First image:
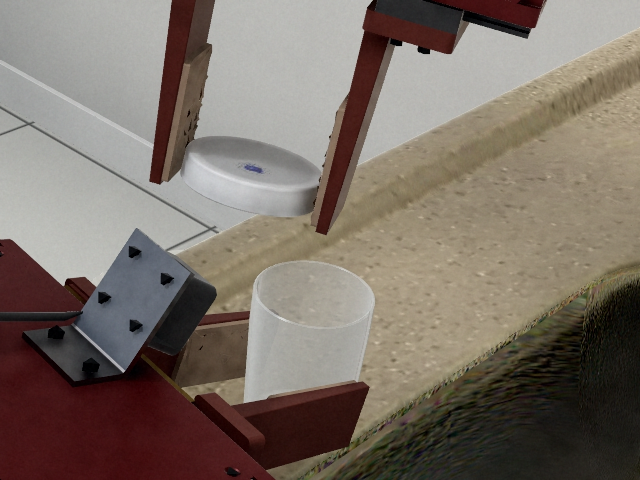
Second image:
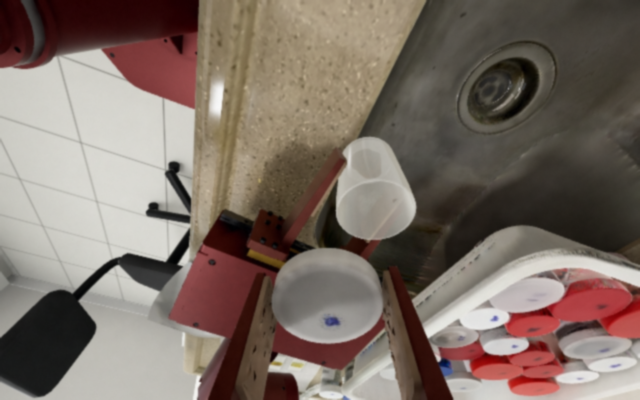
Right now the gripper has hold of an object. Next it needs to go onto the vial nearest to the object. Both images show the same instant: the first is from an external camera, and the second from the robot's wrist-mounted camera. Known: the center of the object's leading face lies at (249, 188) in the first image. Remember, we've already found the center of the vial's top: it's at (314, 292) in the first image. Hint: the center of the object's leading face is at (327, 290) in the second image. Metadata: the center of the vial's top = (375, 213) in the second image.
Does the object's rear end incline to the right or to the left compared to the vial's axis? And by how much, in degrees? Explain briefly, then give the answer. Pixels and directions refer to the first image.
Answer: Leading end at (249, 188)
10 mm back along its center line: (256, 158)
If it were straight, that would be at (252, 159)
The difference has a component of 3.8 px to the right
At about 3.29 px/mm, that's 3.8 / 3.29 = 1.2 mm
Its rear end leans asin(1.2 / 10) = 7° that way, so its leading end points to the left
Answer: 7° right
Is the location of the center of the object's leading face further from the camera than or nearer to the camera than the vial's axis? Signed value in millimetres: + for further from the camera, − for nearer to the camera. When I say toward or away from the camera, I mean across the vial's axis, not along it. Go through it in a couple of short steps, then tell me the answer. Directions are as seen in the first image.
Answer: The first image: leading end at (249, 188), vial at (314, 292)
The second image: leading end at (327, 290), vial at (375, 213)
Let g be the gap along the axis, d the offset away from the first image's camera, and s the offset to the right in the first image
s ≈ -24.3 mm
In the first image it looks 28.8 mm out along the axis: 0.83 g + 0.55 d + 0.02 s = 28.8
In the second image it looks 28.9 mm out along the axis: 0.66 g - 0.75 d - 0.04 s = 28.9
Solving: g = 37.9 mm, d = -3.9 mm
Answer: -3.9
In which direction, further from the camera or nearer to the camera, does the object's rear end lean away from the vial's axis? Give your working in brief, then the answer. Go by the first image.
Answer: If it were straight, the object would be seen about 60° from end-on
It's seen about 71° from end-on
Its rear end leans 71 - 60 = 11° further from the camera, so its leading end points nearer to the camera
Answer: Further
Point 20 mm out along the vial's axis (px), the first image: (321, 240)
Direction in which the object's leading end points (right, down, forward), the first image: [-0.24, 0.91, 0.35]
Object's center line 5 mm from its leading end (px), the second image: (327, 299)
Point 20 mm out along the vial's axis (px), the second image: (379, 242)
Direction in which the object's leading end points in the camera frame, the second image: [0.02, -0.43, 0.90]
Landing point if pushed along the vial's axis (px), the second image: (330, 226)
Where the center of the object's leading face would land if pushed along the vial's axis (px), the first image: (238, 289)
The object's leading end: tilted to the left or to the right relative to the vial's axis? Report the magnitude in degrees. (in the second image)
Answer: 4° left
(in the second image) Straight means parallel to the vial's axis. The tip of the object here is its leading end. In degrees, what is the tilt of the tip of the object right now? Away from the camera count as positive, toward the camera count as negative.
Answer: +12°
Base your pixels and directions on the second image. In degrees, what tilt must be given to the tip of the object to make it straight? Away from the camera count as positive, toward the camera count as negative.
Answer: -12°
